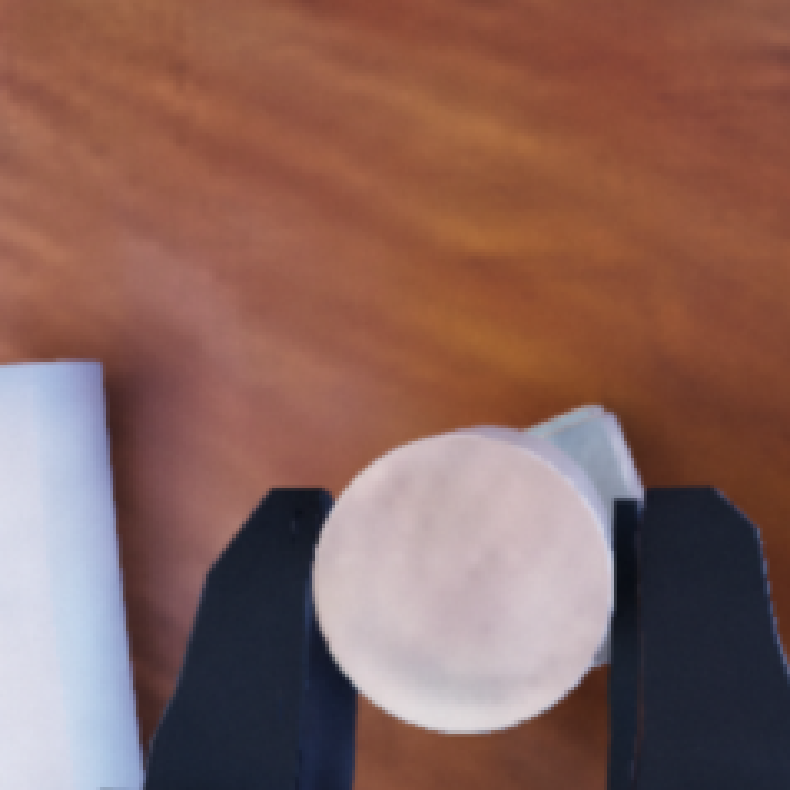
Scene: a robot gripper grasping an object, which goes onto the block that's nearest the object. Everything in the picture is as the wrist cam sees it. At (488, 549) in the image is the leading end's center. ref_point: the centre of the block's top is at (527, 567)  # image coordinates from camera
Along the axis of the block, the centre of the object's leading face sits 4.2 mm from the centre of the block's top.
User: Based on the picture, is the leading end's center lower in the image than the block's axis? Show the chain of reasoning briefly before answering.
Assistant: Leading end at (488, 549), block at (527, 567)
Gap along the axis ≈ 4.2 mm
Pushed straight on, it lands at (494, 545)
Its miss has a component of 20.8 px toward the top of the picture
Scale that way ≈ 7.94 px/mm
Offset = 20.8 / 7.94 = 2.6 mm
So: No

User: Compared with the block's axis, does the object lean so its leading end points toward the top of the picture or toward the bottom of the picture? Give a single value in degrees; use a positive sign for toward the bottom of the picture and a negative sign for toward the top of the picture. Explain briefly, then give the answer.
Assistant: Leading end at (488, 549)
20 mm back along its center line: (471, 573)
If it were straight, that would be at (452, 575)
The difference has a component of 2.2 px toward the top of the picture
At about 9.34 px/mm, that's 2.2 / 9.34 = 0.2 mm
Its rear end leans asin(0.2 / 20) = 1° that way, so its leading end points toward the bottom of the picture
So: +1

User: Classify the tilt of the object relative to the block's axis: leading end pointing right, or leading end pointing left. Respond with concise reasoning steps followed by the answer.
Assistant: Leading end at (488, 549)
20 mm back along its center line: (471, 573)
If it were straight, that would be at (452, 575)
The difference has a component of 18.6 px right
At about 9.27 px/mm, that's 18.6 / 9.27 = 2.0 mm
Its rear end leans asin(2.0 / 20) = 6° that way, so its leading end points left
So: Left

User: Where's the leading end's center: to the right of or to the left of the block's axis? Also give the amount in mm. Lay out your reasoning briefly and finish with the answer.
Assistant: Leading end at (488, 549), block at (527, 567)
Gap along the axis ≈ 4.2 mm
Pushed straight on, it lands at (494, 545)
Its miss has a component of 33.3 px left
Scale that way ≈ 7.9 px/mm
Offset = 33.3 / 7.9 = 4.2 mm
So: Left, 4.2 mm
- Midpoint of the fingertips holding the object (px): (475, 495)
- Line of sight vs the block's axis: 13°
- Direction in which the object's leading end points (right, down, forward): [0.18, -0.03, 0.98]
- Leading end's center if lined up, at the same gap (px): (522, 572)
